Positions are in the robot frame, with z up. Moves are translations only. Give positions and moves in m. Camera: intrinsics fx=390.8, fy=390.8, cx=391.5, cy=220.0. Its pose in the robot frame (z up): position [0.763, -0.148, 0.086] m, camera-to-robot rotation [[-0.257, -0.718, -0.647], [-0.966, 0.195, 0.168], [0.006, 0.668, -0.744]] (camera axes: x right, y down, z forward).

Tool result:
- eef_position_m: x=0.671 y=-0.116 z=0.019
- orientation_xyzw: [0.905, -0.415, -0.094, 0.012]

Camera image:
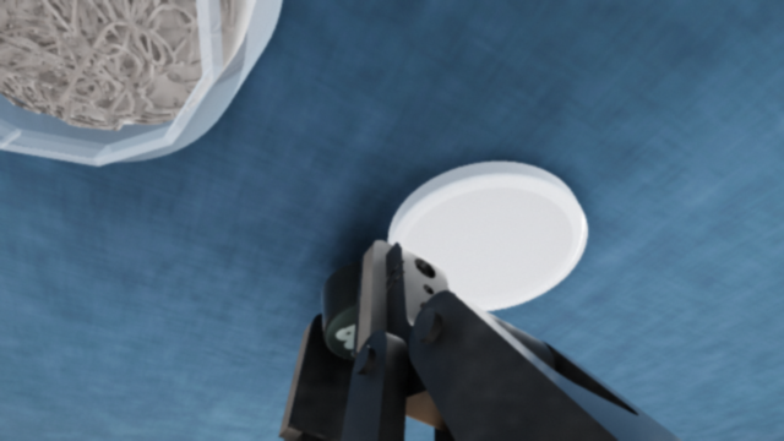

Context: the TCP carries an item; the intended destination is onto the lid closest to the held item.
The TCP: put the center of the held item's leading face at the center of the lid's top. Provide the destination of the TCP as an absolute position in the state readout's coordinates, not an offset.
x=0.671 y=-0.154 z=0.013
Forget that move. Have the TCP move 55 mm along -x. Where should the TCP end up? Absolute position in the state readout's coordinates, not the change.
x=0.616 y=-0.116 z=0.019
